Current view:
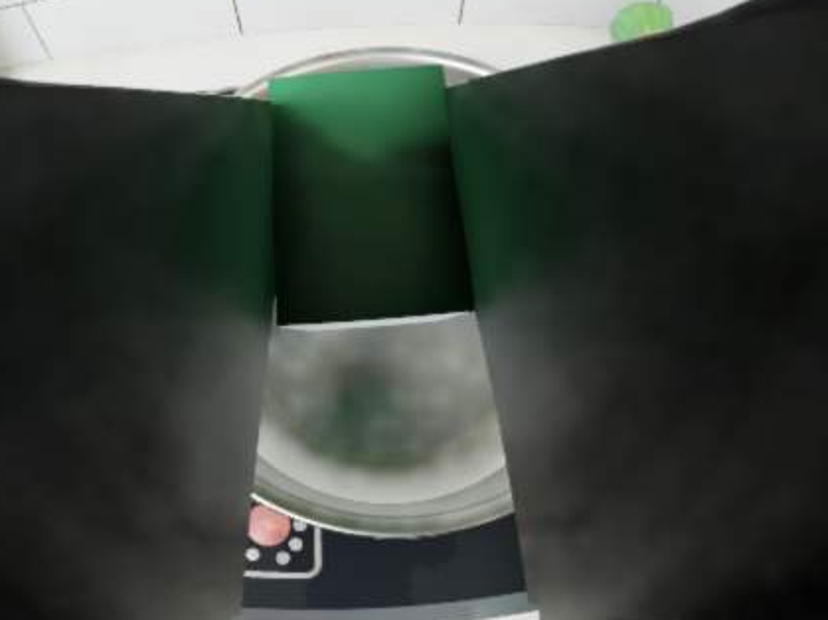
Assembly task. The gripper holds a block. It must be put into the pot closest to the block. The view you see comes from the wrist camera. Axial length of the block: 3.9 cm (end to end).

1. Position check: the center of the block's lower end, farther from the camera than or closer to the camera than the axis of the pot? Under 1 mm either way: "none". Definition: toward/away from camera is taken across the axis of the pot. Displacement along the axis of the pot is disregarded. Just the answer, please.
closer

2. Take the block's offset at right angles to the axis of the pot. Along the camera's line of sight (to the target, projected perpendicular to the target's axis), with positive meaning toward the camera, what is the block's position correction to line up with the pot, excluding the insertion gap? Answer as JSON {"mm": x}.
{"mm": -2}

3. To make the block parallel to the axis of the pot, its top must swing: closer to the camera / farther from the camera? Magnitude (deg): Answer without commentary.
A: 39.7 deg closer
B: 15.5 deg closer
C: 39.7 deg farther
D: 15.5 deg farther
D

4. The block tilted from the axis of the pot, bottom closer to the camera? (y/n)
no
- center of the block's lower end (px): (366, 238)
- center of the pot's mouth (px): (399, 243)
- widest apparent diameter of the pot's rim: 507 px
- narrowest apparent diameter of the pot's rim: 466 px
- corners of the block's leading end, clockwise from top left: (299, 161), (420, 151), (437, 320), (308, 330)
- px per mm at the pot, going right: 4.6
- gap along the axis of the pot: 5 mm
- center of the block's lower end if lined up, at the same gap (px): (401, 232)
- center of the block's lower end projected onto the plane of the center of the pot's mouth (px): (366, 249)
